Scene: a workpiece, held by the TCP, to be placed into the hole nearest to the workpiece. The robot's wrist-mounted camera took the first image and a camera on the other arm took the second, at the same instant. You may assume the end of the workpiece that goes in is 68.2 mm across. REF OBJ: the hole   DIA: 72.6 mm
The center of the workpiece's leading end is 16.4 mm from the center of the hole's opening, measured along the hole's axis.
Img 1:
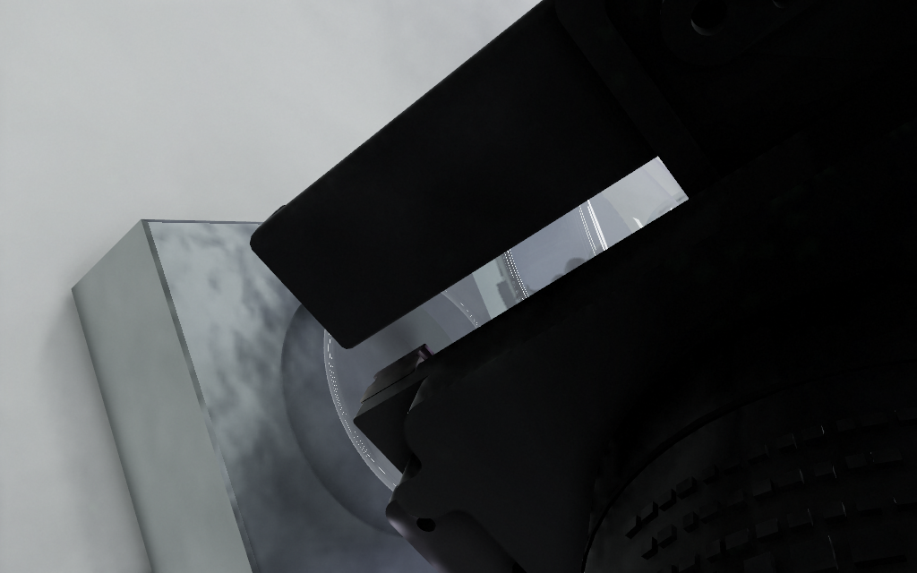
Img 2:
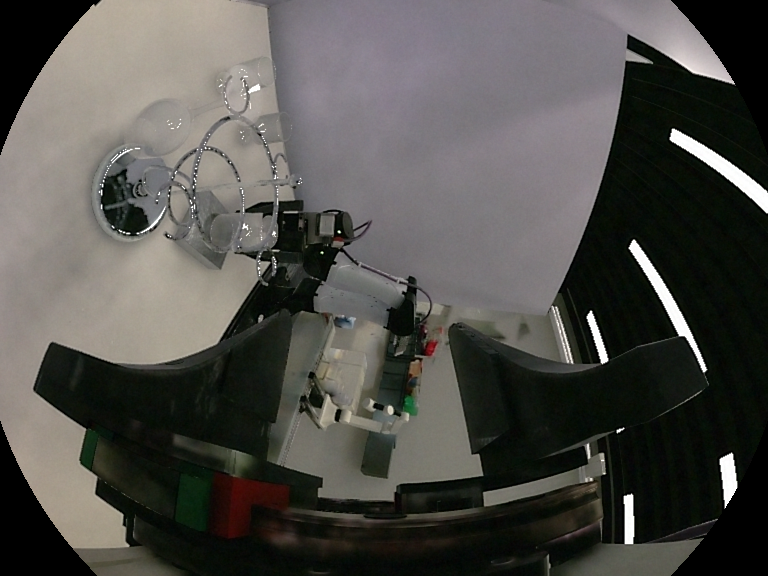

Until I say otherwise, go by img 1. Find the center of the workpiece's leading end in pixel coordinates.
[430, 384]
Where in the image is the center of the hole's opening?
[394, 400]
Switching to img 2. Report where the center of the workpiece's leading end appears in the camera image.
[222, 232]
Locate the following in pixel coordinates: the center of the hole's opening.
[215, 231]
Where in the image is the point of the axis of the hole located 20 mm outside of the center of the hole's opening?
[222, 231]
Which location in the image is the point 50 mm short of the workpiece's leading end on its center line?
[241, 231]
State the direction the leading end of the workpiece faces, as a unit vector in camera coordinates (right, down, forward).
[-0.98, -0.09, 0.16]
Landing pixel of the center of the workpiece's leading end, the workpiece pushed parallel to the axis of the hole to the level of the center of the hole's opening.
[216, 232]
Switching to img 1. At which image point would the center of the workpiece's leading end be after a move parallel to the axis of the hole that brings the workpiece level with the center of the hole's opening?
[387, 407]
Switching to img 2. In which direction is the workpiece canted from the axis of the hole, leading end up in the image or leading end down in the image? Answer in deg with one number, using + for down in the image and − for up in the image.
0
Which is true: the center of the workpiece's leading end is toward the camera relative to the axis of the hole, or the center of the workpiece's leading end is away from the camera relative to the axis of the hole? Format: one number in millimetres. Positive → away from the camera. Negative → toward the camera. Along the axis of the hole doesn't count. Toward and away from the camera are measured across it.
3.7
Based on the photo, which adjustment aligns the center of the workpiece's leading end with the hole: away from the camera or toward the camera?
toward
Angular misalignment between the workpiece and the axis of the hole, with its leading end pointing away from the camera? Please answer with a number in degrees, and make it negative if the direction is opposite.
1
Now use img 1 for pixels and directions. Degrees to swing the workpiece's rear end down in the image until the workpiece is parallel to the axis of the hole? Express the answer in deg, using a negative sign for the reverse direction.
0
